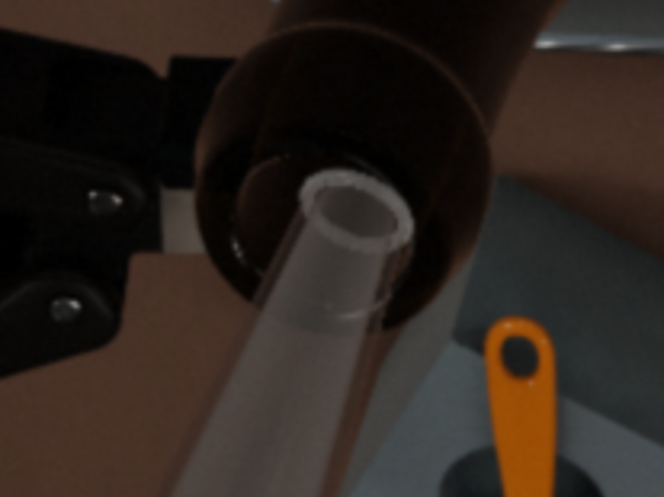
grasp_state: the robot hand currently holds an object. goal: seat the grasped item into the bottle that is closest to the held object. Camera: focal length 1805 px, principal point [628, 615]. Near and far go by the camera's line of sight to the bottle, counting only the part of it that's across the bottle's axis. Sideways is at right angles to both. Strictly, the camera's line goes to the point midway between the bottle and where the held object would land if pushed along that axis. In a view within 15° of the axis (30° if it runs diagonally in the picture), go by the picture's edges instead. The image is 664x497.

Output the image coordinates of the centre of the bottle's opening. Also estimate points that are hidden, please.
[321, 236]
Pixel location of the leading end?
[358, 206]
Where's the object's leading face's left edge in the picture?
[303, 182]
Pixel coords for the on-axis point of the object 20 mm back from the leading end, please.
[300, 357]
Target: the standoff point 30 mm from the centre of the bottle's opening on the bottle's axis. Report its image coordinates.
[250, 414]
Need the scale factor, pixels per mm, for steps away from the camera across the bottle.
7.2
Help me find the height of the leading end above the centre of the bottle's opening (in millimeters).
2.4
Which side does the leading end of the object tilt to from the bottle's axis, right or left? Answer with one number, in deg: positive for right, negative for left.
0
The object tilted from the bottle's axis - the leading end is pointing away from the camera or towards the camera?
Towards
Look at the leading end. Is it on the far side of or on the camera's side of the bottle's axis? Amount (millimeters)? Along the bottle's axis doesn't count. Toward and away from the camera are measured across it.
7.7 mm to the camera's side
